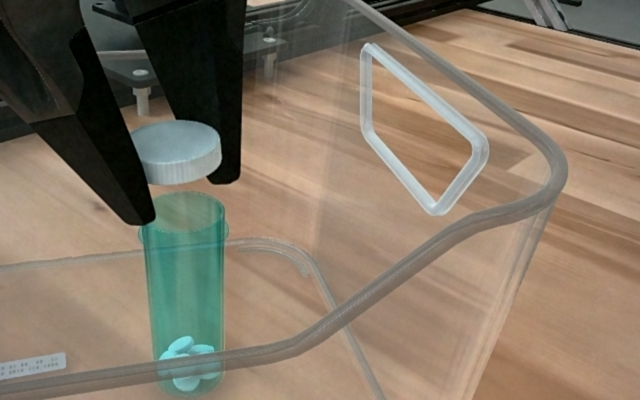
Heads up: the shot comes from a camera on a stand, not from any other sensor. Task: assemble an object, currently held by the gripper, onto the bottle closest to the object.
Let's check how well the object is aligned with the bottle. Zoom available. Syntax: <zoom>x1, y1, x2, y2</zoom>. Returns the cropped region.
<zoom>70, 100, 250, 280</zoom>
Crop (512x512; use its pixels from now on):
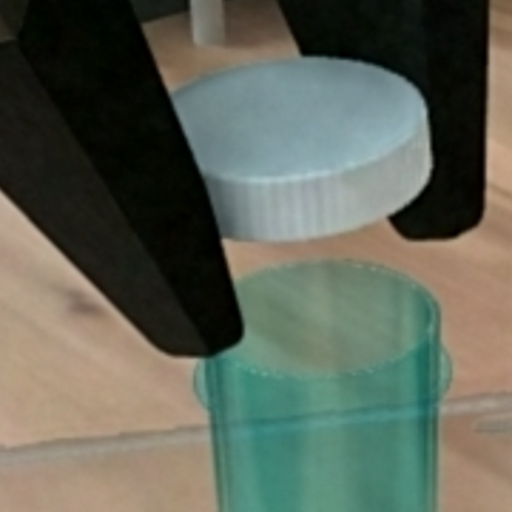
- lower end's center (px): [291, 175]
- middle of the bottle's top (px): [321, 315]
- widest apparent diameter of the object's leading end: 283 px
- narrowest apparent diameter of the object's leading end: 127 px
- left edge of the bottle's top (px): [199, 320]
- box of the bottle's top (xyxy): [200, 258, 440, 378]
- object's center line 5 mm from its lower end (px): [286, 128]
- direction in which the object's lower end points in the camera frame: [-0.01, 0.86, 0.52]
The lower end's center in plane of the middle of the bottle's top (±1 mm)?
no
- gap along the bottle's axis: 12.9 mm
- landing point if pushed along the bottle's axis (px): [297, 293]
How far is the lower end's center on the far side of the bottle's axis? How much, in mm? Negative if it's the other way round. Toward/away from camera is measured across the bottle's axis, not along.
4.4
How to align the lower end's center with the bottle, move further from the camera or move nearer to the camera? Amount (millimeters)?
nearer, 4.4 mm
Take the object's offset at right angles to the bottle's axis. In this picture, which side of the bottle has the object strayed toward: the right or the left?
It has strayed toward the left.
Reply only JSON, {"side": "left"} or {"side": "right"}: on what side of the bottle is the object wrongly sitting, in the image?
{"side": "left"}
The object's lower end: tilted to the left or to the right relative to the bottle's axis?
right
